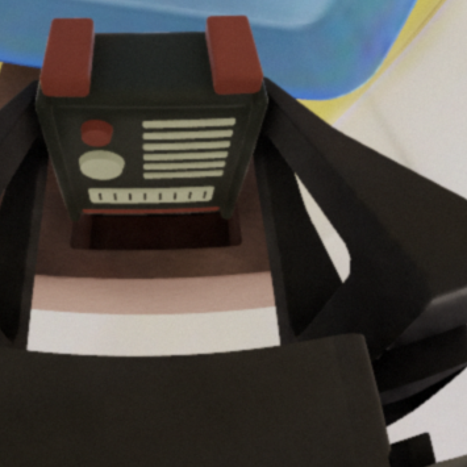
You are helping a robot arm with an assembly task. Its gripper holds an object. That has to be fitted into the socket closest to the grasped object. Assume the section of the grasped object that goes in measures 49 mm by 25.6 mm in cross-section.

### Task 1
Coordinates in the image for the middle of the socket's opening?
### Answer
(155, 210)
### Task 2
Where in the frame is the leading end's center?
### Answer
(150, 189)
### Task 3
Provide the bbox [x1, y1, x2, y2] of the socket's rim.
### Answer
[69, 170, 242, 248]
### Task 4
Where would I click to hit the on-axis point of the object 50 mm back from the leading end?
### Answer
(150, 87)
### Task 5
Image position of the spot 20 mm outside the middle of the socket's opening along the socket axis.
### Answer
(152, 176)
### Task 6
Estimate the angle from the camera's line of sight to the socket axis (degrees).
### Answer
29.7°
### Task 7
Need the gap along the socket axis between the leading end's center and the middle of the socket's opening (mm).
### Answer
4.0 mm
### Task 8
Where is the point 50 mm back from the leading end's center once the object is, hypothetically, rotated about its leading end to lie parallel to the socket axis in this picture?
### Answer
(138, 77)
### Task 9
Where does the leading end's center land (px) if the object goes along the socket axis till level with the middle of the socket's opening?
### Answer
(150, 195)
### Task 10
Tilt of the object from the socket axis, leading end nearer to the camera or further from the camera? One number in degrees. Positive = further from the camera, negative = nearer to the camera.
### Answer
4.1
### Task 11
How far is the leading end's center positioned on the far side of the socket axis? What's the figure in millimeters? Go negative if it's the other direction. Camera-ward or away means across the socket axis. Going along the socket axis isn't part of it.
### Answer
5.8
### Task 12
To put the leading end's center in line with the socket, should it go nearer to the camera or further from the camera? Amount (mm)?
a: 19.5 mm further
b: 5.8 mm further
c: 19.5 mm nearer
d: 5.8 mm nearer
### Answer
d
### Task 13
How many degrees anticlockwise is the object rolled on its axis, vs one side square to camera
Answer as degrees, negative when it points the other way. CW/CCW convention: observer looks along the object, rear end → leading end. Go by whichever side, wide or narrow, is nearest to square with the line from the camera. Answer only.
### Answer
1.5
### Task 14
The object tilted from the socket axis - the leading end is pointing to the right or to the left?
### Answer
left
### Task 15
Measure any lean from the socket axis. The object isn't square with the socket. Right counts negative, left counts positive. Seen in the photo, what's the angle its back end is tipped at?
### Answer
-3.2°
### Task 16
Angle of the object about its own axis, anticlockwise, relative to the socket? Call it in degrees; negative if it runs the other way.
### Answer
1.5
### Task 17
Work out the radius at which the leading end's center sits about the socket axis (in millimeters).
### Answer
5.9 mm
